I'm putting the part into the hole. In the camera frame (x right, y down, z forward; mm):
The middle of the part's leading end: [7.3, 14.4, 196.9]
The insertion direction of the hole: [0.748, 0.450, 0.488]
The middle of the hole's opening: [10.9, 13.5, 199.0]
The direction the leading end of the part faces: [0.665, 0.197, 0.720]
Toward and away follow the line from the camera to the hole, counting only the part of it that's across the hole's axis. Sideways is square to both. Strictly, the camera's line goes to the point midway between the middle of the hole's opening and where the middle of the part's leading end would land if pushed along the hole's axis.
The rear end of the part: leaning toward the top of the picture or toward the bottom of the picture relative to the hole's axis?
Down
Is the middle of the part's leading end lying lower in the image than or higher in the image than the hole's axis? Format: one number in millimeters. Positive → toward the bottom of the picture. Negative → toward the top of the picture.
+2.7
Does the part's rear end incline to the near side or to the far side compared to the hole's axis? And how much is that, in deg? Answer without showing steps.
Near side, 17 deg
